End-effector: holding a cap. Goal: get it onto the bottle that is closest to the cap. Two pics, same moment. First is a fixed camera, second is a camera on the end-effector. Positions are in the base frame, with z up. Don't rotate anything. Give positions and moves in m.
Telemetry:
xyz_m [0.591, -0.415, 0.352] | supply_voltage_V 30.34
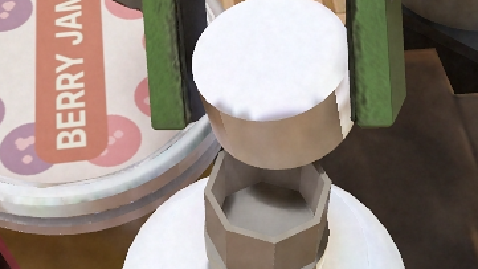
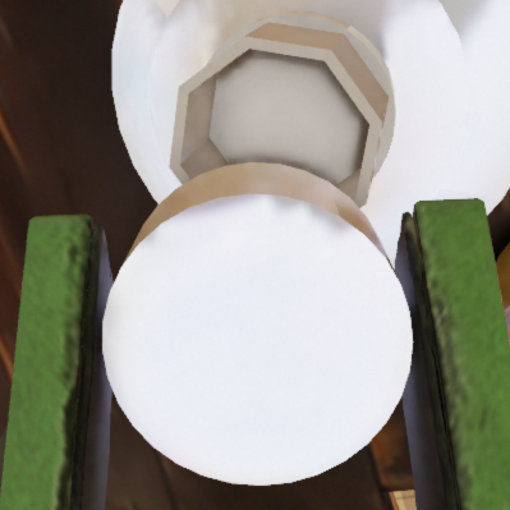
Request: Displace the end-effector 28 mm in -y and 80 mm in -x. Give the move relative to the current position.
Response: [-0.080, -0.028, 0.000]

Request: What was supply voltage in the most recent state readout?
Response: 30.34 V
